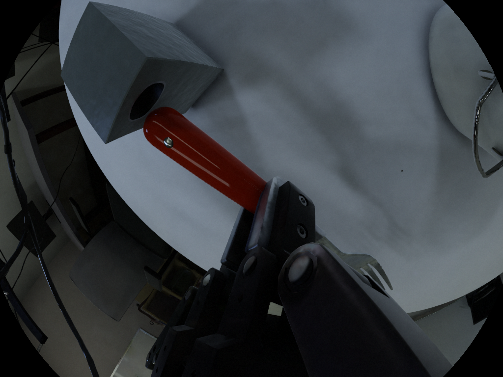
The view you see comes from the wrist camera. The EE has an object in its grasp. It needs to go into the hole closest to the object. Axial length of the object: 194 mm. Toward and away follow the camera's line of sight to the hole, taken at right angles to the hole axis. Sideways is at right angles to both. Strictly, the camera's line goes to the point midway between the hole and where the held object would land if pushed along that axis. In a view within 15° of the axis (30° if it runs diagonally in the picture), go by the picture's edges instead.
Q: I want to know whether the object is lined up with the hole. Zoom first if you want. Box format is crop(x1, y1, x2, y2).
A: crop(50, 50, 280, 280)
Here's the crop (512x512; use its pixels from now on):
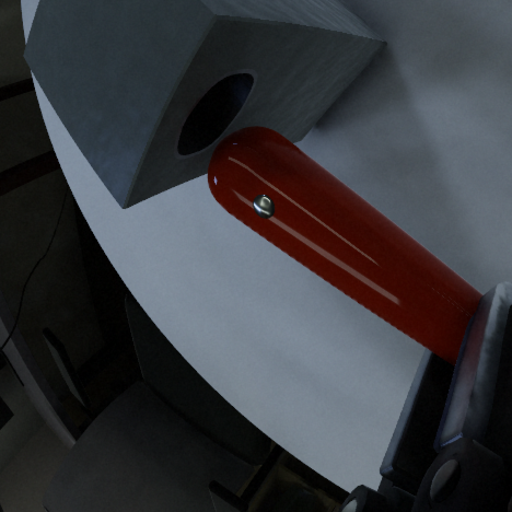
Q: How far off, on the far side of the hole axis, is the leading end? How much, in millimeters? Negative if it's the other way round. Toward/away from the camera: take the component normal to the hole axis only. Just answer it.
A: 6.9
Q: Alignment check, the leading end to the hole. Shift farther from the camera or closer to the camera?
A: closer
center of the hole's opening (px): (214,115)
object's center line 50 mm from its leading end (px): (420,294)
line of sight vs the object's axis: 66°
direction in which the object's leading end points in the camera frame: [-0.78, -0.57, -0.26]
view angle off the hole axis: 63°
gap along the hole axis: 3.1 mm
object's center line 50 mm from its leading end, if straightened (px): (389,330)
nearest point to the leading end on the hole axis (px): (223,125)
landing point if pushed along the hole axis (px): (210,139)
